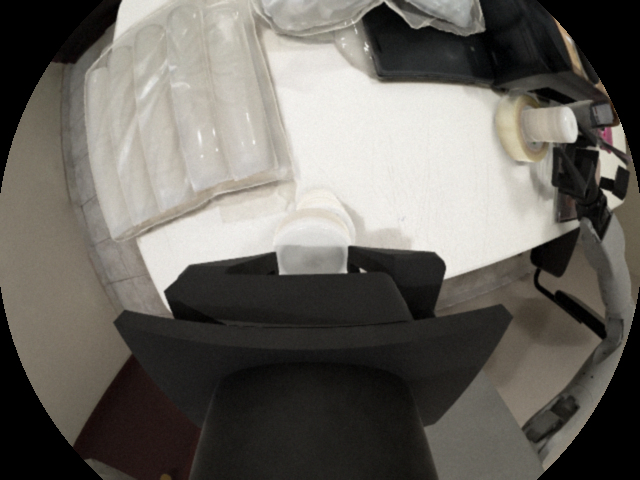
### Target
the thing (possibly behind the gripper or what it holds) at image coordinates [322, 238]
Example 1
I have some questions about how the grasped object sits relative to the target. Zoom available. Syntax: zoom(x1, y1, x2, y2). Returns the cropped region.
zoom(220, 140, 390, 310)
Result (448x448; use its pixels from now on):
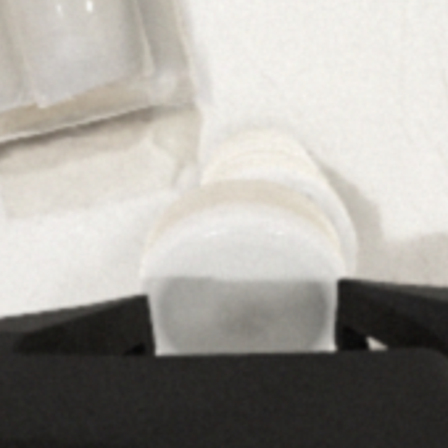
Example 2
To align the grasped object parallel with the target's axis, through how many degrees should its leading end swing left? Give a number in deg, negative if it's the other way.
1.0
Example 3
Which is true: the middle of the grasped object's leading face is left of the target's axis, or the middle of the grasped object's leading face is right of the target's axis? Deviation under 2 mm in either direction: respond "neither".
left
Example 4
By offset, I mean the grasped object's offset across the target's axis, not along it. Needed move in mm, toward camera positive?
-2.9 mm
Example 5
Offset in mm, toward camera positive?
2.9 mm
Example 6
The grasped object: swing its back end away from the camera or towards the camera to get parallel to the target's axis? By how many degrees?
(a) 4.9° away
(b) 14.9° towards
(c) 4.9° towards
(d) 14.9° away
b
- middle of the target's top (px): (270, 260)
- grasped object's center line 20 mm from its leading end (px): (243, 314)
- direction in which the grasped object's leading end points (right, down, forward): [-0.03, -0.56, 0.83]
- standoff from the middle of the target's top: 12.8 mm
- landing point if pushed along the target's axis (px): (242, 253)
